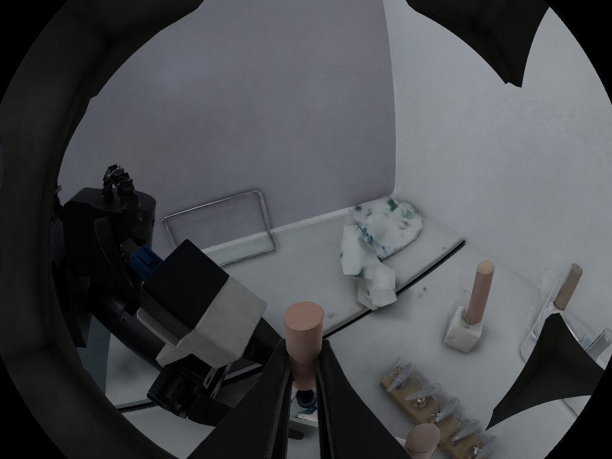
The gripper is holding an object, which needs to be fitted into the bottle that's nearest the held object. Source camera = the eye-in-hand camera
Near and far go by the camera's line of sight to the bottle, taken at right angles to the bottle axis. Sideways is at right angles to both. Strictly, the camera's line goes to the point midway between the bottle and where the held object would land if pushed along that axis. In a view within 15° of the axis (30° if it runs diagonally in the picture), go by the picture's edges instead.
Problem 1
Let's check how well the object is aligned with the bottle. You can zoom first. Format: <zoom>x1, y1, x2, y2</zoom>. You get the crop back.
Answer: <zoom>240, 340, 340, 440</zoom>
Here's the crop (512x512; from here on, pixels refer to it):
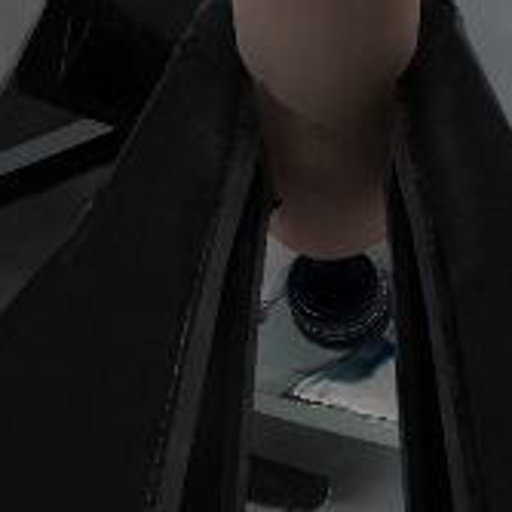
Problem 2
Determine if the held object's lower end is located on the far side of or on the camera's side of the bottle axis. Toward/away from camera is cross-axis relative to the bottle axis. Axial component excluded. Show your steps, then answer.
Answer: Leading end at (331, 260), bottle at (331, 280)
Gap along the axis ≈ 2.8 mm
Pushed straight in, it lands at (333, 266)
Its miss has a component of 13.1 px away from the camera
Scale that way ≈ 7.26 px/mm
Offset = 13.1 / 7.26 = 1.8 mm
So: Far side
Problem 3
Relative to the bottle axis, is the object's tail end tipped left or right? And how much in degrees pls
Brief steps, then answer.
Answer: Leading end at (331, 260)
50 mm back along its center line: (327, 97)
If it were straight, that would be at (264, 100)
The difference has a component of 60.1 px right
At about 11.45 px/mm, that's 60.1 / 11.45 = 5.2 mm
Its tail end leans asin(5.2 / 50) = 6° that way, so its leading end points left
So: Right, 6°
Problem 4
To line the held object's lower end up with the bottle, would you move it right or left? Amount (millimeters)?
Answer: Left, 1.0 mm
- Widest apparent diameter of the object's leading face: 36 px
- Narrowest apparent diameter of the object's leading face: 32 px
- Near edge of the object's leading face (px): (337, 275)
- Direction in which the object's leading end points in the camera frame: [0.00, 0.85, 0.53]
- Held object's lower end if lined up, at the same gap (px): (328, 275)
